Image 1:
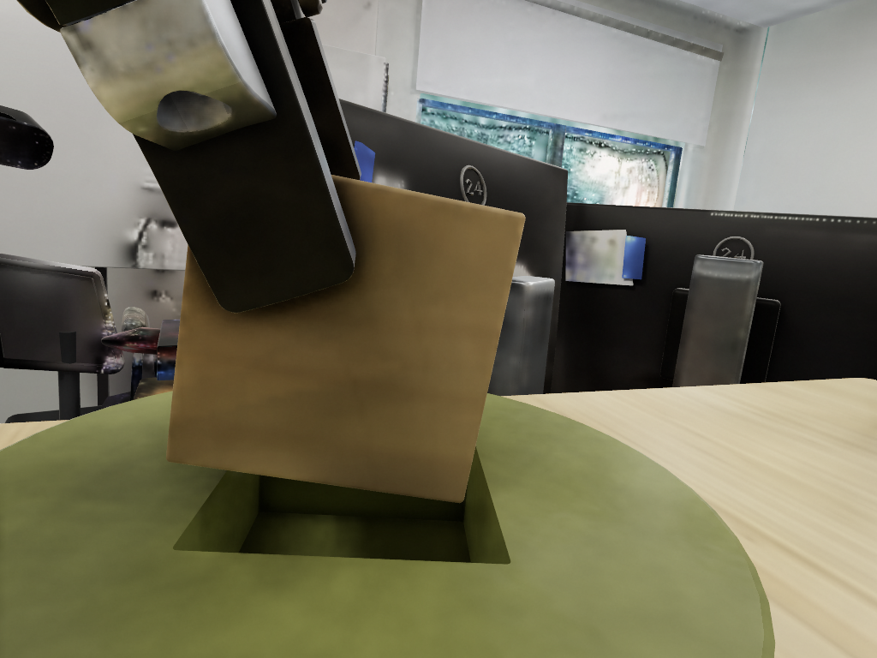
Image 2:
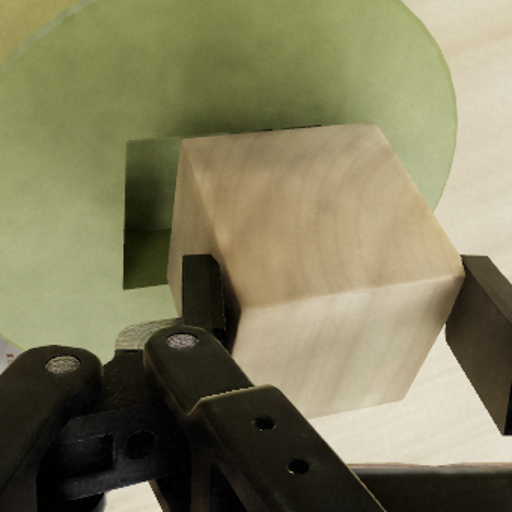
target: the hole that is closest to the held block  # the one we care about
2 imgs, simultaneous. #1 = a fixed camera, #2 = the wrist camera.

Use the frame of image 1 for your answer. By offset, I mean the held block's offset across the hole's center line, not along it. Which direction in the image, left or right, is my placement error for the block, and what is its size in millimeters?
Left, 6 mm

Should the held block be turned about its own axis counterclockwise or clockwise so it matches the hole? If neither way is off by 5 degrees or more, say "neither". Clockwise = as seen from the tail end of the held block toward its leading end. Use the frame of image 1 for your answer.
neither

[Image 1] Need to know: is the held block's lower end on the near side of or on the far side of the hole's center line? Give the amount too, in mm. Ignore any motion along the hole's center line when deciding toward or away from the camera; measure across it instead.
Far side, 11 mm

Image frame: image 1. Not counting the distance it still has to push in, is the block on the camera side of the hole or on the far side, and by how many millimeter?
On the far side, 11 mm.

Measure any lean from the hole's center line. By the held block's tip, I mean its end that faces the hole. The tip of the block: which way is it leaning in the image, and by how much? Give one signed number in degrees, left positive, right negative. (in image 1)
5.9°

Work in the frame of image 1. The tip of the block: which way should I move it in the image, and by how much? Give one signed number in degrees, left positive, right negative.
-5.9°

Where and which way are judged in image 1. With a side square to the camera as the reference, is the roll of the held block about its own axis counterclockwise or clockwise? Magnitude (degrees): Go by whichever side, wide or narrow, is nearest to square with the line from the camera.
Clockwise, 2.9 degrees
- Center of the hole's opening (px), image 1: (359, 478)
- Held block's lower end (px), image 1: (335, 428)
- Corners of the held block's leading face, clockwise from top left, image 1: (247, 374), (441, 406), (463, 505), (163, 463)
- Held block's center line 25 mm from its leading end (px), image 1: (353, 316)
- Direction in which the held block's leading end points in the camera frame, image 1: [-0.19, 0.96, 0.19]
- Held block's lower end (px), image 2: (265, 202)
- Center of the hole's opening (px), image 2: (218, 211)
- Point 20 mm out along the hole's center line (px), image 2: (239, 260)
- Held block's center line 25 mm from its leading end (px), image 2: (296, 273)
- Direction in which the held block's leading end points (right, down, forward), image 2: [-0.27, -0.71, 0.65]
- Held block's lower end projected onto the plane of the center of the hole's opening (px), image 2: (258, 188)
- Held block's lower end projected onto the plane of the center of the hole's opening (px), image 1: (333, 453)
